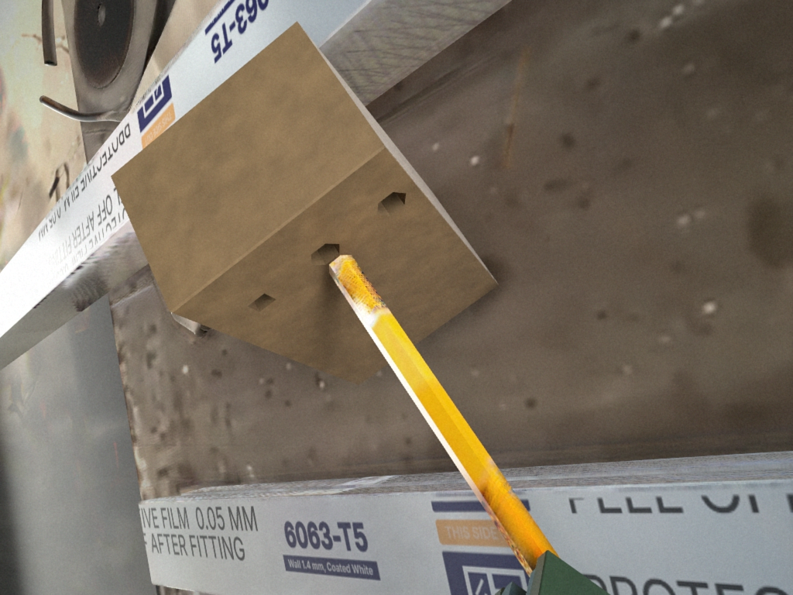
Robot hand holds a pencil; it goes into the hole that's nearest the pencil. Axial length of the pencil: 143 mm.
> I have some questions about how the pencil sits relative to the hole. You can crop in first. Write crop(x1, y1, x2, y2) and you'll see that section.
crop(280, 230, 410, 360)
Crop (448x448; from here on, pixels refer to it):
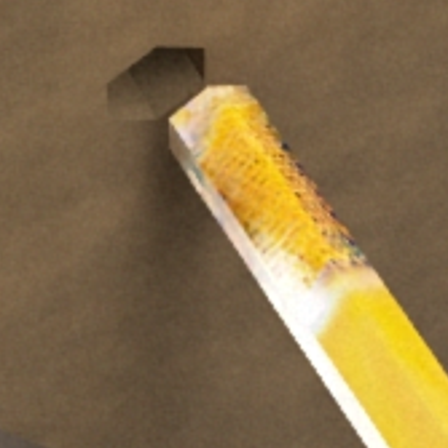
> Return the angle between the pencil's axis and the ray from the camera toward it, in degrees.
59°
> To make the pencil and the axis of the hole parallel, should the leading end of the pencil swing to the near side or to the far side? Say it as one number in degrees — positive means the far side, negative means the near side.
-1
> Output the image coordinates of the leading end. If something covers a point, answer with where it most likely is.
(207, 116)
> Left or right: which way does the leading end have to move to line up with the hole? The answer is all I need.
left
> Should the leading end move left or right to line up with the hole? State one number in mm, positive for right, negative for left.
-2.2
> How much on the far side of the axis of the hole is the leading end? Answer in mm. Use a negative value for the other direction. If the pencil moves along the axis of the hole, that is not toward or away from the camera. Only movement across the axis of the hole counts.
3.0
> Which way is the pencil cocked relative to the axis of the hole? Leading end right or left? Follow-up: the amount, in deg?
left, 3°
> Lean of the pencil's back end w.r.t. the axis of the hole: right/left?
right
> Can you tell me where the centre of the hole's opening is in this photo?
(156, 83)
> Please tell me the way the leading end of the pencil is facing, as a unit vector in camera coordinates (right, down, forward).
[-0.51, -0.73, 0.44]
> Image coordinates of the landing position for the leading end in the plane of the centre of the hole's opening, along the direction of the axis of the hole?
(189, 86)
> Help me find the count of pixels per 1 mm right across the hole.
12.4
